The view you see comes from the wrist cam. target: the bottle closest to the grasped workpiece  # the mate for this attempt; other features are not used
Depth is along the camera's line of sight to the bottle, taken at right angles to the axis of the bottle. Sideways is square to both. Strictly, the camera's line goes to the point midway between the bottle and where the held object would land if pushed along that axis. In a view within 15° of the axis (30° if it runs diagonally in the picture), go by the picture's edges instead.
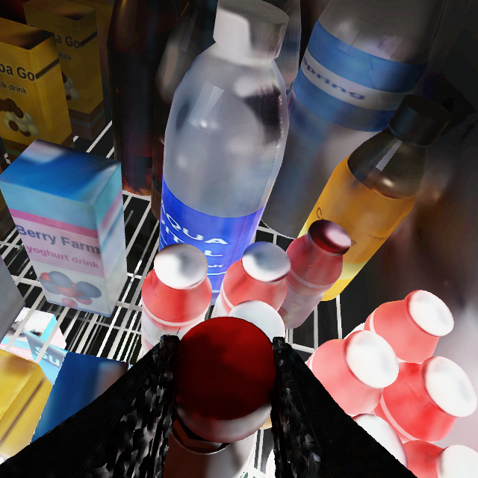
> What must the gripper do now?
Swing the grasped workpiece's upper end 12° to the right, pivoting on its lower end. Move the grasped workpiece 2 mm to the left and 4 mm toward the viewer. Then guide it straight on.
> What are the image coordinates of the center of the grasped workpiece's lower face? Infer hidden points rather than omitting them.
(225, 384)
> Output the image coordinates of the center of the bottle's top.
(211, 397)
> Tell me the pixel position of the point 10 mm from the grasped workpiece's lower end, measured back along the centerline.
(225, 370)
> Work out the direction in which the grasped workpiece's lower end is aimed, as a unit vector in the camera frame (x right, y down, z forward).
[-0.03, 0.71, 0.71]
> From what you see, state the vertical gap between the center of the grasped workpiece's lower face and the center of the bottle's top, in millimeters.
5
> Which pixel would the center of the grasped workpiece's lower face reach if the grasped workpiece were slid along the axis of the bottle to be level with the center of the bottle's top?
(222, 390)
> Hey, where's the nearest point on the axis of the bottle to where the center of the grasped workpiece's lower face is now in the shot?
(213, 392)
